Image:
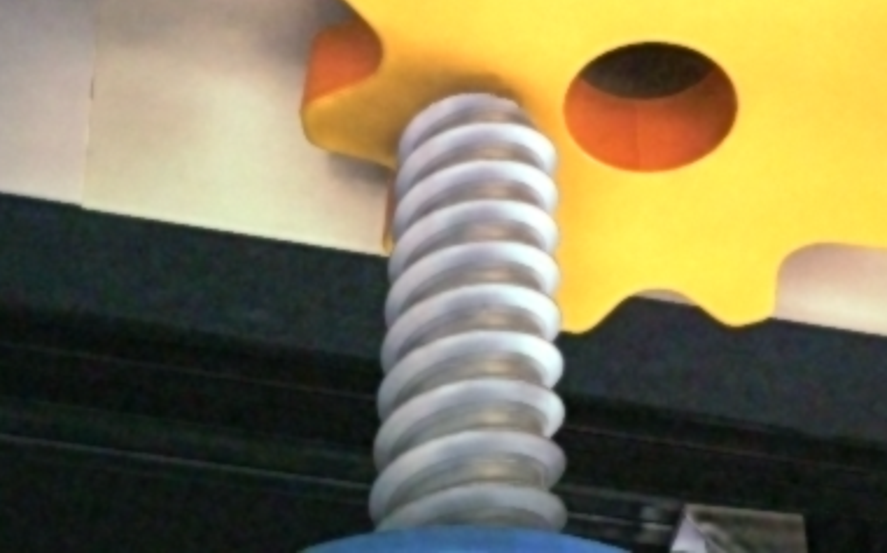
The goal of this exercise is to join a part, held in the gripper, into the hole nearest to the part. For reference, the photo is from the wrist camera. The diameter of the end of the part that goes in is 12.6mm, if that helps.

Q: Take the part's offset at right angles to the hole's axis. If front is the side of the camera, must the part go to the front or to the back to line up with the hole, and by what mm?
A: To the front, 1.8 mm.

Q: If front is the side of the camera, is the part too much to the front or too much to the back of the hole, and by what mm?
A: Too much to the back, 1.8 mm.

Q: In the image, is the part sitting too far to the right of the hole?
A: No

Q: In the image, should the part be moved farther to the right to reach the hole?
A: Yes
